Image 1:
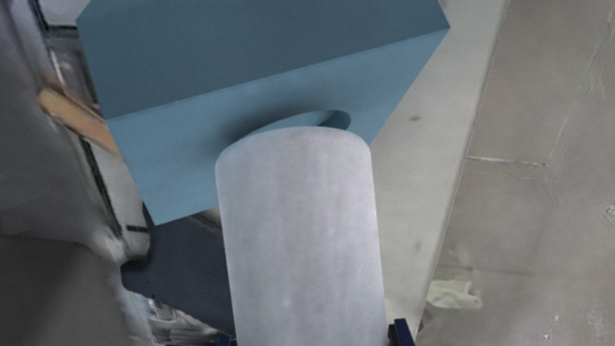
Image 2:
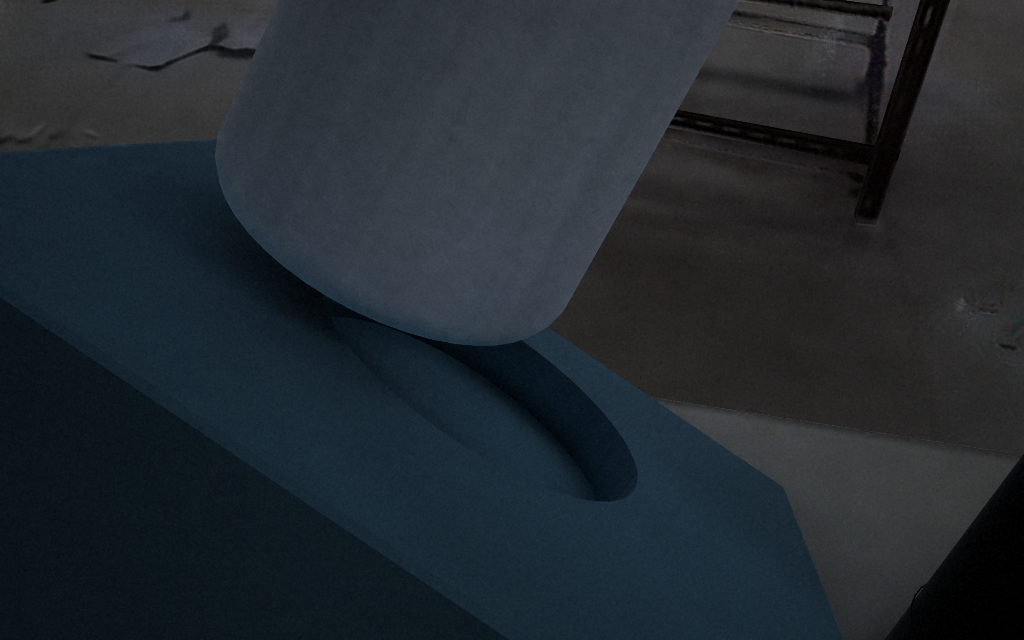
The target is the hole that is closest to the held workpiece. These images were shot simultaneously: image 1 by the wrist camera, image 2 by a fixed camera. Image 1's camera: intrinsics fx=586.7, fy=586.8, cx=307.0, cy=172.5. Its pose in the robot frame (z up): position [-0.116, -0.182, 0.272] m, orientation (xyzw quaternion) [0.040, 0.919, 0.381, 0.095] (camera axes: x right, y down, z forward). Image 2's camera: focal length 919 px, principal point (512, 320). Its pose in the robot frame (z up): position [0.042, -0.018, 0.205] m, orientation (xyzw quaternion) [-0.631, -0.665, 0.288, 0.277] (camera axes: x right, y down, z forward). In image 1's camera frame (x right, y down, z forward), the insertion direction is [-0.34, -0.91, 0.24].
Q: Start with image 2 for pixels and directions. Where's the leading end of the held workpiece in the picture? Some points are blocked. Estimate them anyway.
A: (391, 231)
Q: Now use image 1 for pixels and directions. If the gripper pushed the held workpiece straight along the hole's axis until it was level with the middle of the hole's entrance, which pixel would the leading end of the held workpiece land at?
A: (281, 124)
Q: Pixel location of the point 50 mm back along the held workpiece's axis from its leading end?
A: (307, 291)
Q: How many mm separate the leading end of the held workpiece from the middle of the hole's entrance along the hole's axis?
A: 11.7 mm
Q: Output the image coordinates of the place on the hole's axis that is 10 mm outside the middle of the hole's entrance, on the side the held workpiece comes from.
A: (292, 166)
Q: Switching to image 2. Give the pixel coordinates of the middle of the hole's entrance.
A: (486, 374)
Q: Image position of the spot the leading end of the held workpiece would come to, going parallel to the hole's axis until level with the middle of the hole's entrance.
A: (352, 294)
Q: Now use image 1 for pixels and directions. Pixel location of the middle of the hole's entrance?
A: (284, 144)
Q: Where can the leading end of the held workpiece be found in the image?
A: (291, 153)
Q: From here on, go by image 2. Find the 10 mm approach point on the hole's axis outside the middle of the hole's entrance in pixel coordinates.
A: (520, 324)
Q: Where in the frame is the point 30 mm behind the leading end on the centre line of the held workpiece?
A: (482, 56)
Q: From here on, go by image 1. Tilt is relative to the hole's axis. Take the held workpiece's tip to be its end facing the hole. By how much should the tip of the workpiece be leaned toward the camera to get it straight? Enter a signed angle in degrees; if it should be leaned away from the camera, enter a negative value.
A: 5°
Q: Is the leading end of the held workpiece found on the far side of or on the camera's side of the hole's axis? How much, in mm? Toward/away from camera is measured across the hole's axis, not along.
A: camera's side, 24.3 mm
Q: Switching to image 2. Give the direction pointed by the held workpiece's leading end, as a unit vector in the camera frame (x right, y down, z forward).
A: [-0.47, 0.74, 0.48]
